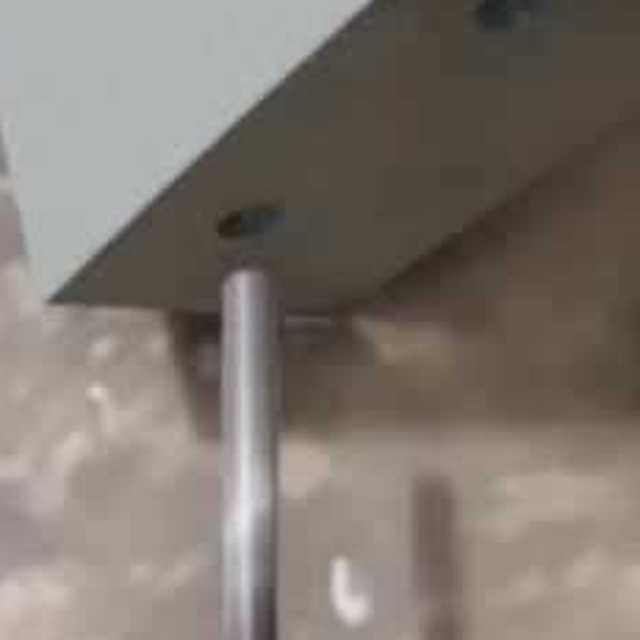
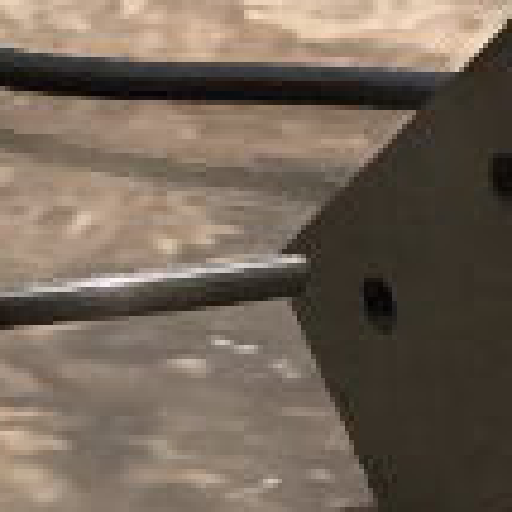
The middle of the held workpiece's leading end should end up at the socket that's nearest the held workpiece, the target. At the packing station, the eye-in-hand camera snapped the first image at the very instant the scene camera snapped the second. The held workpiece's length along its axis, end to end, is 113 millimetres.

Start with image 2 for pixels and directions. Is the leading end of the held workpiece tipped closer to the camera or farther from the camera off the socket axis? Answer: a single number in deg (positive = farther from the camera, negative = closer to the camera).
-10
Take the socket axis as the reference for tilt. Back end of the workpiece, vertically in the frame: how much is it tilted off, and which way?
10°, up
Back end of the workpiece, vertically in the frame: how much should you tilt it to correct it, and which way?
10°, down
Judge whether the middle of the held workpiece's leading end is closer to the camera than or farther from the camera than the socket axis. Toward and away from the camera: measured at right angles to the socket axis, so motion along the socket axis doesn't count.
Closer
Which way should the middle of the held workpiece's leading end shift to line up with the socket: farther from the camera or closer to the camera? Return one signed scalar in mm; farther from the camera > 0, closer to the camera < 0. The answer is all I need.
+1.6
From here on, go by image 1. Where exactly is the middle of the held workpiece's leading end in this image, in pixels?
(248,275)
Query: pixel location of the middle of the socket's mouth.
(248,221)
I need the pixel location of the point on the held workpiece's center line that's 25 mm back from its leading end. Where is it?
(253,548)
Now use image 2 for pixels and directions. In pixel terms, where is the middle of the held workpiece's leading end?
(307,273)
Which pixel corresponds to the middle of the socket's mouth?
(379,304)
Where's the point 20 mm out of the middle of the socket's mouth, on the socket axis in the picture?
(213,355)
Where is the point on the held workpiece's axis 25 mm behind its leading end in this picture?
(73,302)
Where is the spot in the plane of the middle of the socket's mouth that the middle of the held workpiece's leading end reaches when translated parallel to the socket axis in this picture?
(371,254)
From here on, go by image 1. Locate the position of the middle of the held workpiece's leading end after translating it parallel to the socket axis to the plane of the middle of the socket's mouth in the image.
(227,202)
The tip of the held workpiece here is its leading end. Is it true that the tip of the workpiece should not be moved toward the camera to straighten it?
No
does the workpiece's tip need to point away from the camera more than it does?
no
